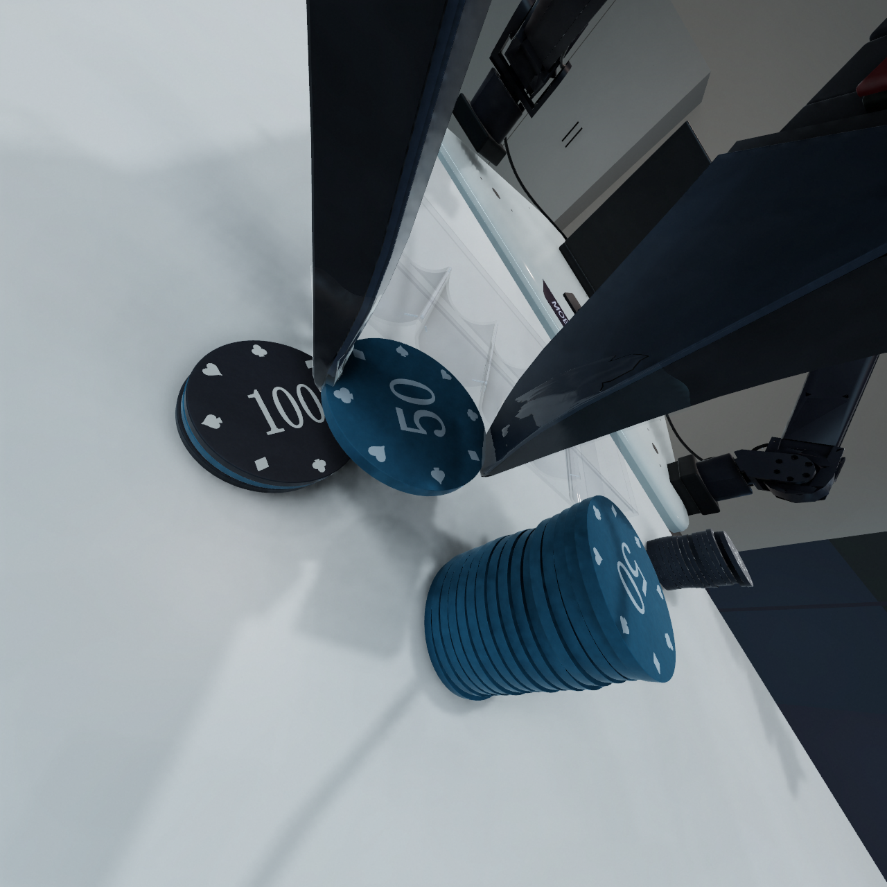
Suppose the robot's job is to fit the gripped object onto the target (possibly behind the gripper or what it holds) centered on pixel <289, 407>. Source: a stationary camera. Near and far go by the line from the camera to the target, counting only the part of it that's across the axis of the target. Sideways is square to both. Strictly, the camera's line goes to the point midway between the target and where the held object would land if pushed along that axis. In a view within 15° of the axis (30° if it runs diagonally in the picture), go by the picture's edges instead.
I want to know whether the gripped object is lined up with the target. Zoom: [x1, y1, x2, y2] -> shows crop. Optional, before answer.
[70, 170, 580, 680]
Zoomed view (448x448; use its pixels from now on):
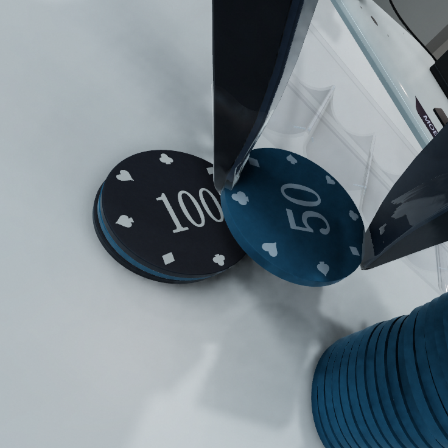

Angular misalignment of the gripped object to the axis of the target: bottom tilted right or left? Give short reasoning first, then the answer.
Bottom at (299,214)
10 mm back along its center line: (321,190)
If it were straight, that would be at (326,194)
The difference has a component of 6.4 px left
At about 4.4 px/mm, that's 6.4 / 4.4 = 1.5 mm
Its top leans asin(1.5 / 10) = 9° that way, so its bottom points right
Answer: right
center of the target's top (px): (192,208)
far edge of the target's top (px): (232,177)
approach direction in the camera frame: [-0.67, 0.40, 0.63]
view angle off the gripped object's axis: 48 deg
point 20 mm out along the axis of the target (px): (222,167)
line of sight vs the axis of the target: 36 deg
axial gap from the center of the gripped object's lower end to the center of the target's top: 23.9 mm
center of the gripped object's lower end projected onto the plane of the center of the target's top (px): (253,250)
